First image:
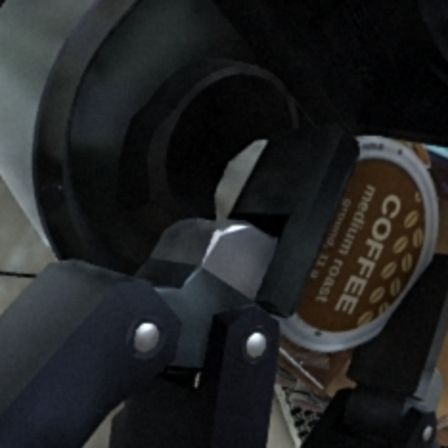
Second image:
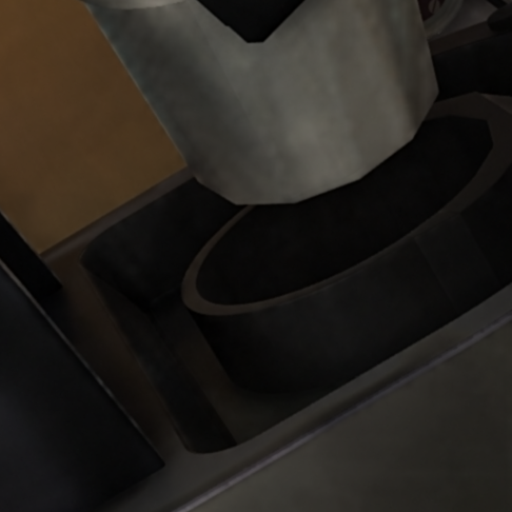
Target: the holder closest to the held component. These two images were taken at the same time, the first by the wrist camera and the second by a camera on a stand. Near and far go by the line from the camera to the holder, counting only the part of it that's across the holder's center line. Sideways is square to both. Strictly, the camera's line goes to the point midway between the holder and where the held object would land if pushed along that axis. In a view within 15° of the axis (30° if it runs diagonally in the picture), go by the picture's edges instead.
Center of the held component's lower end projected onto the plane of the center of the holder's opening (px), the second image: (342, 169)
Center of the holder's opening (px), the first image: (234, 152)
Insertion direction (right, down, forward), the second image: [0.51, 0.82, 0.25]
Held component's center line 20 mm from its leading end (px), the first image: (304, 218)
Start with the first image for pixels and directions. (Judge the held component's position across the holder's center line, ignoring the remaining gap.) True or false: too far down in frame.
True
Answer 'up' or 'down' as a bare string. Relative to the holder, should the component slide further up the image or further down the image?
up
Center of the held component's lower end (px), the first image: (270, 199)
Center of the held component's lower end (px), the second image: (316, 124)
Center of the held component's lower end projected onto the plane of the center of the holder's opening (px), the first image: (253, 190)
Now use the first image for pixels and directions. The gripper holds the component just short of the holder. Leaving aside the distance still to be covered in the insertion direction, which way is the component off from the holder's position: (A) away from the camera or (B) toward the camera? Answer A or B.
A
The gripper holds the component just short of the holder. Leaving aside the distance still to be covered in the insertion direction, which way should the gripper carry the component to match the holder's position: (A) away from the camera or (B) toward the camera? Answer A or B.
B
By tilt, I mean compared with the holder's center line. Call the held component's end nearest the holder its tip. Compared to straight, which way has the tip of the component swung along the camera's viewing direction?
Away from the camera
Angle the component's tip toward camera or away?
toward
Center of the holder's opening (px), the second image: (343, 210)
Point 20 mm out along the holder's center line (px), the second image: (274, 89)
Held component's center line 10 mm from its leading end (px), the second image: (291, 69)
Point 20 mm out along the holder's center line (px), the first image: (279, 174)
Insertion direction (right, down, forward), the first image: [-0.70, -0.31, 0.65]
